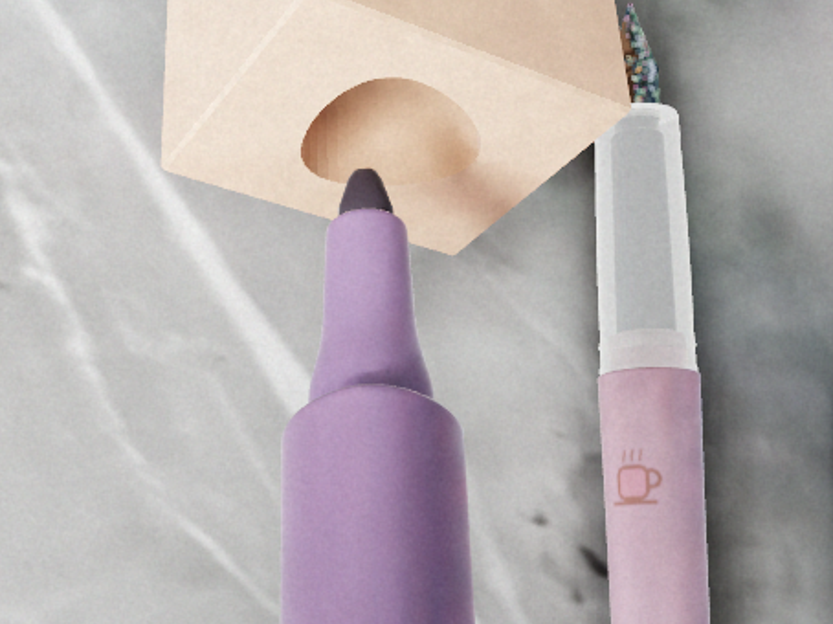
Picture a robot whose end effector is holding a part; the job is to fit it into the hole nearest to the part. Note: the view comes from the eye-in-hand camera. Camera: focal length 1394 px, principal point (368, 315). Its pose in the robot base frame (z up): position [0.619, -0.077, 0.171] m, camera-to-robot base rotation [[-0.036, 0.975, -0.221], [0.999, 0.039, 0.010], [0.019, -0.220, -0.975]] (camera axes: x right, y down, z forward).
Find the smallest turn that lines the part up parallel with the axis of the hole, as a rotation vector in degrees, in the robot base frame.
[0, 0, 1]
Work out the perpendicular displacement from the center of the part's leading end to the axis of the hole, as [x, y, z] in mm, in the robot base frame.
[0.8, 2.7, -3.5]
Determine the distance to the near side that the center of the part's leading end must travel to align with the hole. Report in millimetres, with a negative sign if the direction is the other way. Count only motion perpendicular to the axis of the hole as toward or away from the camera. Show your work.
Leading end at (365, 165), hole at (390, 138)
Gap along the axis ≈ 5.7 mm
Pushed straight in, it lands at (363, 116)
Its miss has a component of 23.6 px to the near side
Scale that way ≈ 6.25 px/mm
Offset = 23.6 / 6.25 = 3.8 mm
Answer: -3.8
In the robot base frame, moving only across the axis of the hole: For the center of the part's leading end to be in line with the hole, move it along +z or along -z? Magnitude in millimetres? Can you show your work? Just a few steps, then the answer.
Move right ≈ 2.5 mm, along [-0.08, 1.00, 0.04]
Move to the far side ≈ 3.8 mm, along [0.27, 0.06, -0.96]
z: 2.5 × 0.04 + 3.8 × -0.96 = -3.5 mm
Answer: 3.5 mm -z
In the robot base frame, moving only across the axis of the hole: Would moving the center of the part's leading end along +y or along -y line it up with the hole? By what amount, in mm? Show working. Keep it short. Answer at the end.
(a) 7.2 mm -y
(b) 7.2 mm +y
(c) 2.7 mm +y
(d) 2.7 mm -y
Move right ≈ 2.5 mm, along [-0.08, 1.00, 0.04]
Move to the far side ≈ 3.8 mm, along [0.27, 0.06, -0.96]
y: 2.5 × 1.0 + 3.8 × 0.06 = 2.7 mm
Answer: c
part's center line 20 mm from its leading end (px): (370, 358)
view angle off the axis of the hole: 54 deg
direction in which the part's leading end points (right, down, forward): [-0.02, -0.88, 0.48]
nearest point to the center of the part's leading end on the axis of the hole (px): (392, 187)
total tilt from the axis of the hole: 1 deg
